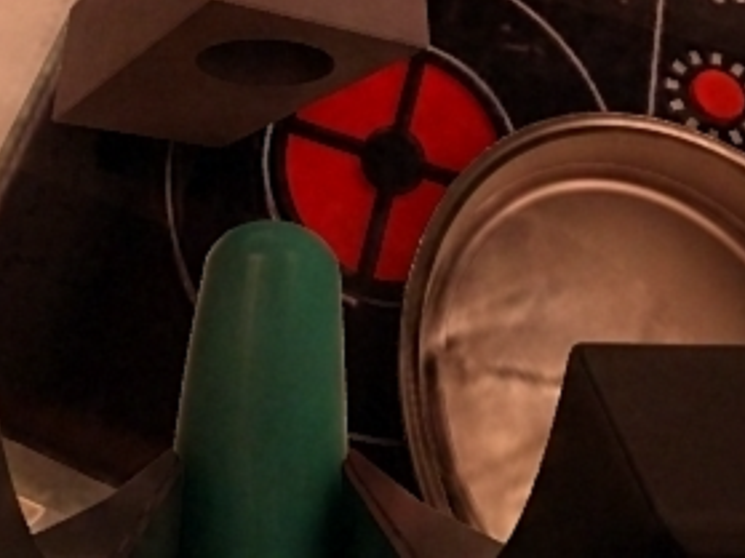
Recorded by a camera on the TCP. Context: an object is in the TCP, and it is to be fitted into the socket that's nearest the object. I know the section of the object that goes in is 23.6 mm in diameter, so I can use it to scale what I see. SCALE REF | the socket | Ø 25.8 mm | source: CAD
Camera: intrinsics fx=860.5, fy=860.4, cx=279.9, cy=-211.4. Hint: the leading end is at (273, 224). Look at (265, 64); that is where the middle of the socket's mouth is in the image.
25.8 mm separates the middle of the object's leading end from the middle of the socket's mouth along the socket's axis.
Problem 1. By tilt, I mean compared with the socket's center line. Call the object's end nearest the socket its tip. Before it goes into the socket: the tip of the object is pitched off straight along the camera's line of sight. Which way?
Away from the lens

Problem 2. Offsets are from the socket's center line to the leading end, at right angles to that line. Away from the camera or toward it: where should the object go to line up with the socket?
Toward it

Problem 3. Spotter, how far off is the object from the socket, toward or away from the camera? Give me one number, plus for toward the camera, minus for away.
-5 mm

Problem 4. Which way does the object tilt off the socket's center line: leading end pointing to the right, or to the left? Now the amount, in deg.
right, 0.5°

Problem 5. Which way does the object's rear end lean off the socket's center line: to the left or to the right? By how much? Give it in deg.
left, 0.5°

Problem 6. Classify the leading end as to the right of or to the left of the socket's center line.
right

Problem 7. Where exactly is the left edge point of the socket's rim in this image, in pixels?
(195, 62)

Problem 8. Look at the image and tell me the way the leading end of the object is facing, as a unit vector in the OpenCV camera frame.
[0.03, -0.75, 0.66]

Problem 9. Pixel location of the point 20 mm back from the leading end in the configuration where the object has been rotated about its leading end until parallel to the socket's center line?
(269, 364)

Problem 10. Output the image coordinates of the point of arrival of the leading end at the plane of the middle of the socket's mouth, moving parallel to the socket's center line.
(276, 73)
